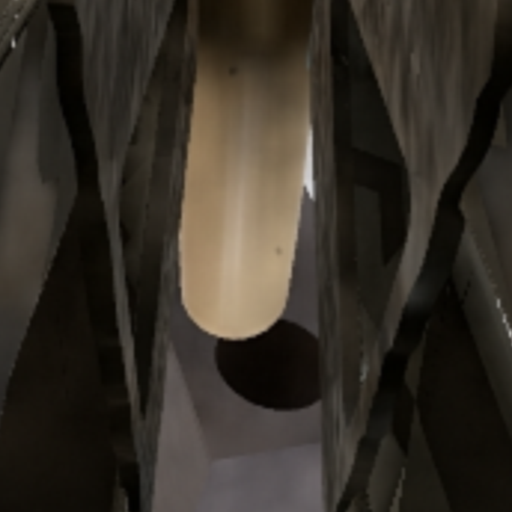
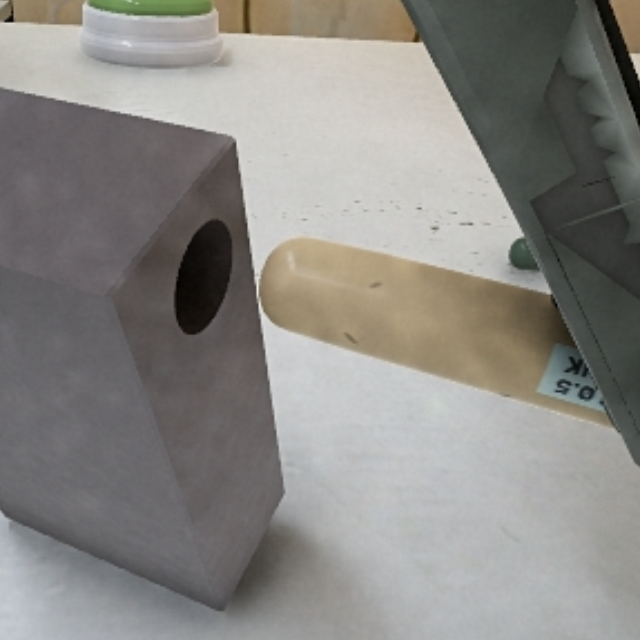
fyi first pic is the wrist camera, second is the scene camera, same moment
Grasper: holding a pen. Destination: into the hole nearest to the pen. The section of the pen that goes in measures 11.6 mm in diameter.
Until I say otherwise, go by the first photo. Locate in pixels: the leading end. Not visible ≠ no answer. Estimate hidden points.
(232, 321)

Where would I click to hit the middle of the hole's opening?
(274, 361)

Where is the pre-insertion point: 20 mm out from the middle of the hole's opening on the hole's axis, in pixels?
(325, 219)

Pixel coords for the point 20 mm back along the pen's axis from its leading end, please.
(243, 153)

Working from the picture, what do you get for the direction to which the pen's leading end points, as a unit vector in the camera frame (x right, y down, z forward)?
[-0.07, 0.81, 0.58]

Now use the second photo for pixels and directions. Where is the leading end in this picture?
(263, 274)

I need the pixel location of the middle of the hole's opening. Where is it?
(205, 278)

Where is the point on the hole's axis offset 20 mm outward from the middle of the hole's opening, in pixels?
(384, 328)

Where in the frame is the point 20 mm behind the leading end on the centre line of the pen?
(442, 323)

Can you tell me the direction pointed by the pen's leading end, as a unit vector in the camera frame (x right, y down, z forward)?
[-0.95, -0.28, 0.15]

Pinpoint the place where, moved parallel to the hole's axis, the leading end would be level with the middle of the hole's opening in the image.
(228, 265)

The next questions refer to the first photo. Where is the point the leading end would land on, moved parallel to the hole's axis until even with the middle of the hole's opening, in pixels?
(224, 348)

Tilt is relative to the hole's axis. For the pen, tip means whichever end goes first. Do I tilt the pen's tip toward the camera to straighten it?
No.

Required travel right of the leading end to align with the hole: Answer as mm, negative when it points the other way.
5.3

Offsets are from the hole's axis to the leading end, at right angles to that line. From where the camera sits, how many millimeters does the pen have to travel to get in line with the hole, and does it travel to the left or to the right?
5.3 mm, to the right

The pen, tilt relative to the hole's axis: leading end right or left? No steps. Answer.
right

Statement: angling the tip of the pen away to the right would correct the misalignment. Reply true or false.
false
